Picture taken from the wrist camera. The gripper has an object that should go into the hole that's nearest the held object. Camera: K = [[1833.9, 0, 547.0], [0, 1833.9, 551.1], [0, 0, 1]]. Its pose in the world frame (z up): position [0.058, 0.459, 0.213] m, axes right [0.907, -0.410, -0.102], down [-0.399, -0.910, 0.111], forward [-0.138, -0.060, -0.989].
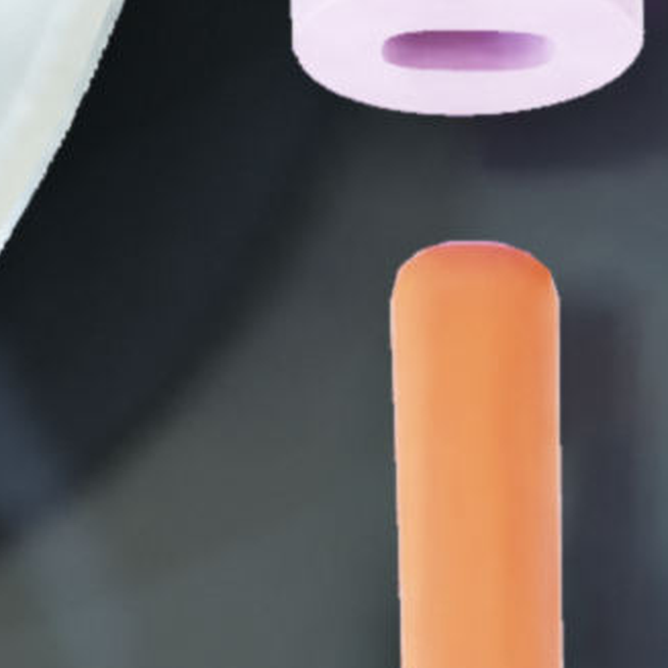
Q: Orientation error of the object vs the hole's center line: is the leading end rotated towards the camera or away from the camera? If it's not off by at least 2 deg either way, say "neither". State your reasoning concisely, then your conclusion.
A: If it were straight, the object would be seen about 73° from end-on
It's seen about 63° from end-on
Its tail end leans 73 - 63 = 10° towards the camera, so its leading end points away from the camera
Final answer: away
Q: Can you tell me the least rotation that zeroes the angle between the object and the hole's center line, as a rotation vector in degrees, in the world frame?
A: [9, -4, -1]
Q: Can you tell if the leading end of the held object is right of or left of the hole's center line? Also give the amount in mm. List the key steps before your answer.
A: Leading end at (473, 250), hole at (469, 51)
Gap along the axis ≈ 20.7 mm
Pushed straight in, it lands at (466, 51)
Its miss has a component of 2.6 px left
Scale that way ≈ 9.93 px/mm
Offset = 2.6 / 9.93 = 0.3 mm
Final answer: left, 0.3 mm
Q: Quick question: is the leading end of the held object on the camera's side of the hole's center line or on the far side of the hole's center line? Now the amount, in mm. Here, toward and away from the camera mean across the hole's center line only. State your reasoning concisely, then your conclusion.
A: Leading end at (473, 250), hole at (469, 51)
Gap along the axis ≈ 20.7 mm
Pushed straight in, it lands at (466, 51)
Its miss has a component of 0.6 px away from the camera
Scale that way ≈ 4.03 px/mm
Offset = 0.6 / 4.03 = 0.1 mm
Final answer: far side, 0.1 mm
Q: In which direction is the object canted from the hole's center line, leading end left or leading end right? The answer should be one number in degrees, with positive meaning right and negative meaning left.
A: 1
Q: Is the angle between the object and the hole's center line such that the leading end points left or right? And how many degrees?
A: right, 1 deg
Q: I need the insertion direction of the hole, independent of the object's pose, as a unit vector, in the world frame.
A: [0.34, 0.91, -0.24]
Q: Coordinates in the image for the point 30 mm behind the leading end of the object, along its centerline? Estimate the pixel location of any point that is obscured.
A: (478, 537)
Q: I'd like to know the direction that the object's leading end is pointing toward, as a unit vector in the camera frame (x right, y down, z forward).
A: [-0.03, -0.95, 0.30]
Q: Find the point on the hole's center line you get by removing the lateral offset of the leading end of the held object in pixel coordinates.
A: (476, 250)
